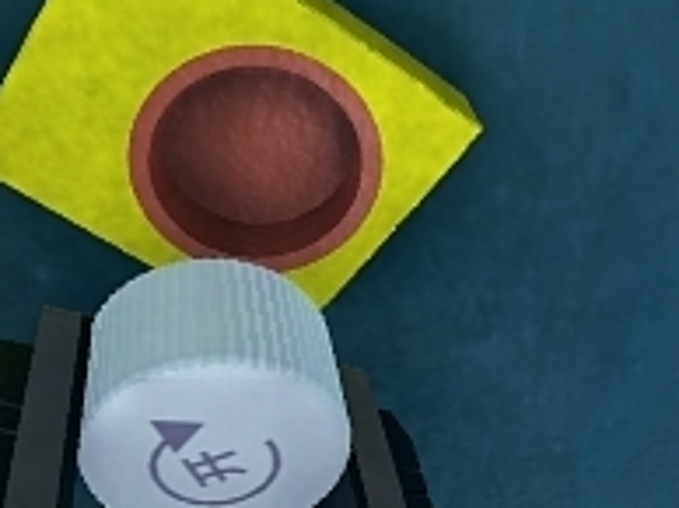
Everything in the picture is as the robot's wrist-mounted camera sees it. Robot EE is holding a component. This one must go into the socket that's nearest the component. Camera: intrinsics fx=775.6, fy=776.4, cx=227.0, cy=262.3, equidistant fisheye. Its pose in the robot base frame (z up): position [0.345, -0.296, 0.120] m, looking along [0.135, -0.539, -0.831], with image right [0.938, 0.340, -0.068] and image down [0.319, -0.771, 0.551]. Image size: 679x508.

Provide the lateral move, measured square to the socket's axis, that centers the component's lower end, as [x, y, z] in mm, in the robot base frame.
[0.1, 13.6, 0.0]

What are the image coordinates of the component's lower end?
[207, 357]

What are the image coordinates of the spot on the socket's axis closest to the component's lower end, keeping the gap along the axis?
[245, 277]

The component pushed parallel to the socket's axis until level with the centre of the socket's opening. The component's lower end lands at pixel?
[224, 238]

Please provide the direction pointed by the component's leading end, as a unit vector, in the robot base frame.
[-0.13, -0.02, -0.99]

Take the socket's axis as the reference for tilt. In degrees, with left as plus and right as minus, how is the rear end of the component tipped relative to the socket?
-8°

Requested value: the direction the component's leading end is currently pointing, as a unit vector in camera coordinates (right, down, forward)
[-0.06, -0.57, 0.82]

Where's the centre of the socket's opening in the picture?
[254, 167]

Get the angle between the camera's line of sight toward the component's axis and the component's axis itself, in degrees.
42

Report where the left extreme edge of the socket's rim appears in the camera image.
[148, 156]

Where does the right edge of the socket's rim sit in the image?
[360, 180]

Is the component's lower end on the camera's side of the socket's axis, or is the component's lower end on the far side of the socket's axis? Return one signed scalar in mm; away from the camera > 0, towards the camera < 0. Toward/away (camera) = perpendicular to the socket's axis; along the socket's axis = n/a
13

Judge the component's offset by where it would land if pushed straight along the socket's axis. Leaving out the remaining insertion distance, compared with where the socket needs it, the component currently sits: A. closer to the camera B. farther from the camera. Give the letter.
B

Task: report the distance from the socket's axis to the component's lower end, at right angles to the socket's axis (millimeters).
14
